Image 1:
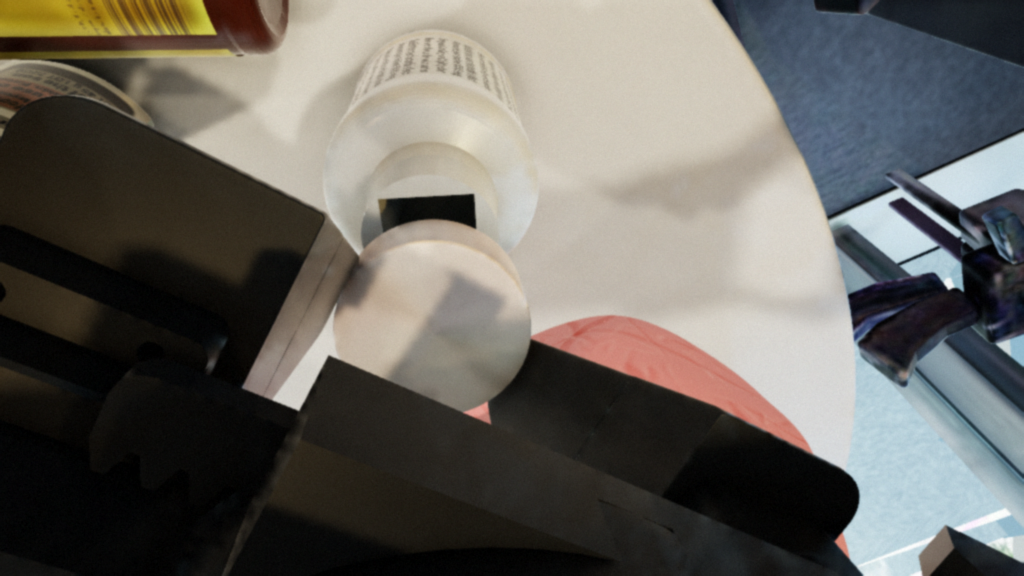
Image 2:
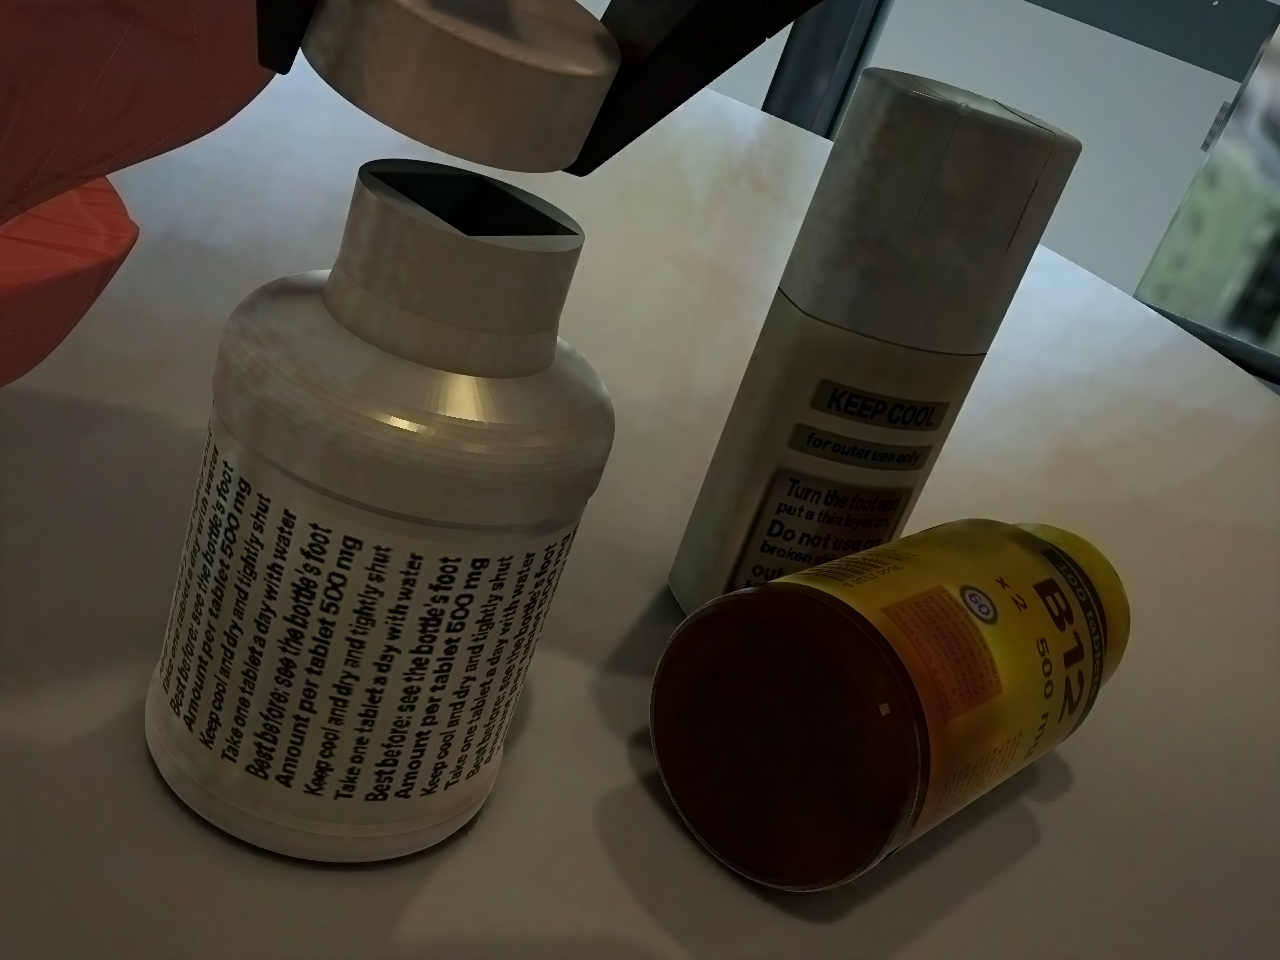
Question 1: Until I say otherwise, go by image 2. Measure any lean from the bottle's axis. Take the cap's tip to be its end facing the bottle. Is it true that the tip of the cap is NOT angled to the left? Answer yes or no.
no

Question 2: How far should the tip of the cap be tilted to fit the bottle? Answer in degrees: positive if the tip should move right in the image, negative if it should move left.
+6.8°

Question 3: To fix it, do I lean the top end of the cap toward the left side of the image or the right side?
Left side

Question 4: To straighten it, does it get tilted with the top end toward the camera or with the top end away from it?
Top away

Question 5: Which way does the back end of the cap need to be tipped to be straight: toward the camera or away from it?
The back end needs to be tipped away from the camera.

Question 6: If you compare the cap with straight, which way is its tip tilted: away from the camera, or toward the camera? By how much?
Away from the camera, 8.3 degrees

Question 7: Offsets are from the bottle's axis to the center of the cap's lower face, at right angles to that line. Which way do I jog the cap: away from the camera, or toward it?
toward

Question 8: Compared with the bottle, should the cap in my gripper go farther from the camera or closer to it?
It should go closer to the camera.

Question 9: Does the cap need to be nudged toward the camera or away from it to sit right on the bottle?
Toward it

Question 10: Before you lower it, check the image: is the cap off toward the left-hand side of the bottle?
Yes

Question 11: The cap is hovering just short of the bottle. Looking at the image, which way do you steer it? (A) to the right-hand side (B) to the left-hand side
A

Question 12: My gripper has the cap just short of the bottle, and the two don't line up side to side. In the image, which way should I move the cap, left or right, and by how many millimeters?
Right, 7.6 mm
